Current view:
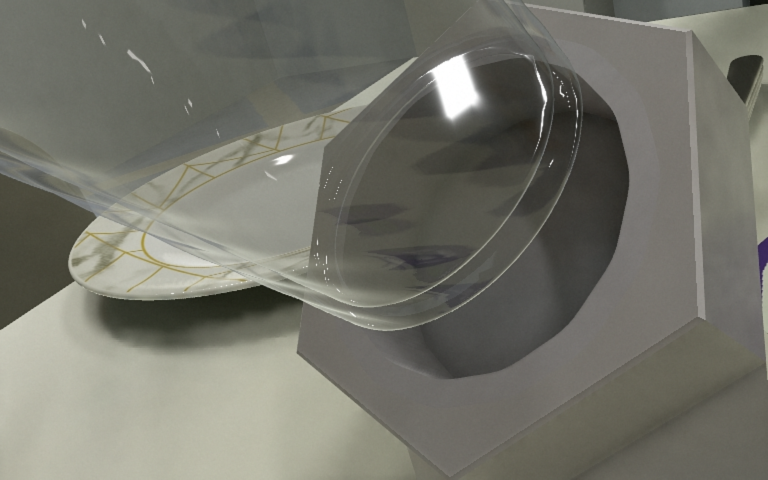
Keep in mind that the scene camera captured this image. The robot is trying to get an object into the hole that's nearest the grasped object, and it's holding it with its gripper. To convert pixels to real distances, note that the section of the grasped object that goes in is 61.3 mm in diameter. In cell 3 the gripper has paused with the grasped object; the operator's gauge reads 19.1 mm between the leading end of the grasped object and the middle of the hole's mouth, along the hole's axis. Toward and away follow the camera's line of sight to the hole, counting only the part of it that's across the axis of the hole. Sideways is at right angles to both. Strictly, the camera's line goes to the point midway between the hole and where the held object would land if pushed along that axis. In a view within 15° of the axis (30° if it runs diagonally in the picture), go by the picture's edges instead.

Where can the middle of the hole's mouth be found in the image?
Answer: (466, 211)
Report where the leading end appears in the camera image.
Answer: (439, 178)
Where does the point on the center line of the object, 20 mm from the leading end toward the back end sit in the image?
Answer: (356, 113)
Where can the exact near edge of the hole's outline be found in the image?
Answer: (594, 291)
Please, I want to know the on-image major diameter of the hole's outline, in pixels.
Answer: 340
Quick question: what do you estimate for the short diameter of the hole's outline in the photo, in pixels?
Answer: 258
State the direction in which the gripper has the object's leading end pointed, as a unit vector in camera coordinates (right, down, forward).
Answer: [0.69, 0.46, 0.56]
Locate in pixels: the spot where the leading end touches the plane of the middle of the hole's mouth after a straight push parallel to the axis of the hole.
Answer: (499, 216)
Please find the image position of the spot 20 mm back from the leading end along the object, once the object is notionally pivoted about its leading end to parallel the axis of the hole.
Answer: (361, 130)
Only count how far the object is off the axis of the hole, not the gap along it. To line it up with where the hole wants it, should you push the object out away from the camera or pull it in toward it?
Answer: Push out
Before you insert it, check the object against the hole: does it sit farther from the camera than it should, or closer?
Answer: Closer
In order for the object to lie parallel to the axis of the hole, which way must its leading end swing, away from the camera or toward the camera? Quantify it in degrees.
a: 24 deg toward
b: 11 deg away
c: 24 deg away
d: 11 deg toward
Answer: b
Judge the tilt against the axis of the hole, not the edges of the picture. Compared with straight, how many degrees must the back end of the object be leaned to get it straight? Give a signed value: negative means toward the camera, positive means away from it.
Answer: -11°
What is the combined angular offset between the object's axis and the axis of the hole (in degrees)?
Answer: 12
